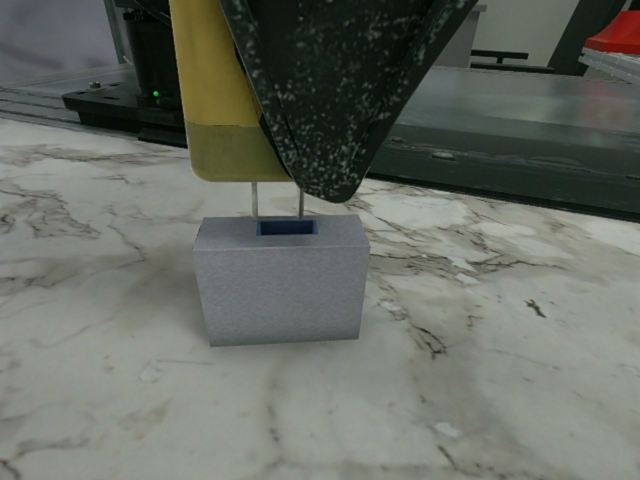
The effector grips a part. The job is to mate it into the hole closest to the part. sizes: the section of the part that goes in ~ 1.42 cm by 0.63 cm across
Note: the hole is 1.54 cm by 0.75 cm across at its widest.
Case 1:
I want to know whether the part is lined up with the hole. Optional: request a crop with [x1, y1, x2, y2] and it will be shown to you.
[200, 130, 340, 270]
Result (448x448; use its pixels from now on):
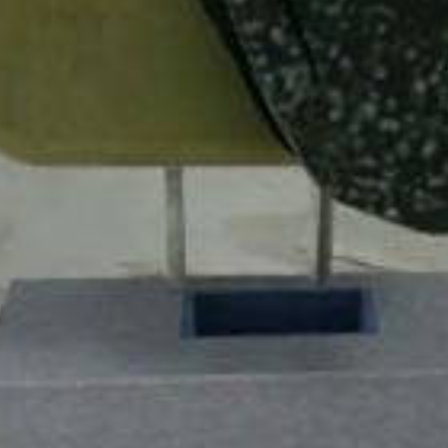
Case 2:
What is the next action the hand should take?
Swing the part's top 2° to the left, pivoting on its bottom. Roll it 4° clockwise, as seen from its top. Shift the part 2.6 mm to the right and 2.3 mm toward the viewer. Then push it straight in.
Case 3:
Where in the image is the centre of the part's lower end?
(248, 285)
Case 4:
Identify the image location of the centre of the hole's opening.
(278, 312)
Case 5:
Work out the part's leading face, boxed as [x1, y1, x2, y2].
[168, 269, 330, 301]
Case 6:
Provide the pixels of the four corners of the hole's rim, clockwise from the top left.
(193, 293), (360, 289), (367, 332), (189, 336)
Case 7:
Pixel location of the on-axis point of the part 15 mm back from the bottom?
(249, 127)
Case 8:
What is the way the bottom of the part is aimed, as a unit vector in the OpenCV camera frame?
[-0.07, 0.85, 0.53]
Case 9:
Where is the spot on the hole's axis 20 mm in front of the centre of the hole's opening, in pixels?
(273, 98)
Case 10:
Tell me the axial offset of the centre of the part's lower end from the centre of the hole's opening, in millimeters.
1.6 mm
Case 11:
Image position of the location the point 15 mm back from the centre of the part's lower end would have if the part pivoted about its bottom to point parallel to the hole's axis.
(242, 128)
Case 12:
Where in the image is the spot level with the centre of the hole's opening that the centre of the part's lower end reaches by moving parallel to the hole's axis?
(249, 300)
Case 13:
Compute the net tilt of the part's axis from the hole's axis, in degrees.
2°
